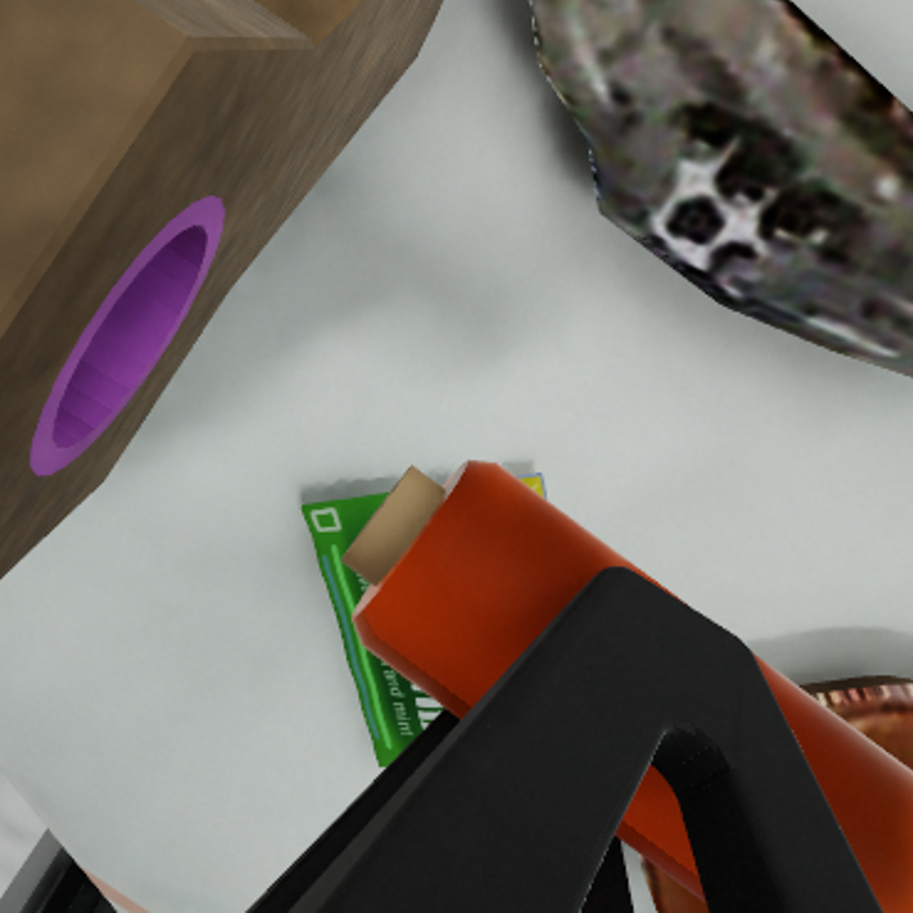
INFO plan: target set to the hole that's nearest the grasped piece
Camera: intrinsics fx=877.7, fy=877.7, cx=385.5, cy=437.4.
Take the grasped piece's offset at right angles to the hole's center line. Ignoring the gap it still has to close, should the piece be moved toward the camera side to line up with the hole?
Yes
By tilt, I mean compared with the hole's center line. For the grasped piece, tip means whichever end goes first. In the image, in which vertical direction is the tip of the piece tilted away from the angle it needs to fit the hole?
Up
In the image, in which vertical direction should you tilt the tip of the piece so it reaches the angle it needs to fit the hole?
Down
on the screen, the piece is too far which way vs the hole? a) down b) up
a
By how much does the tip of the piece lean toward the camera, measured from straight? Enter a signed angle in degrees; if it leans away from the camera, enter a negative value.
-4.9°
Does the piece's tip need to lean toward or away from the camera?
It needs to lean toward the camera.
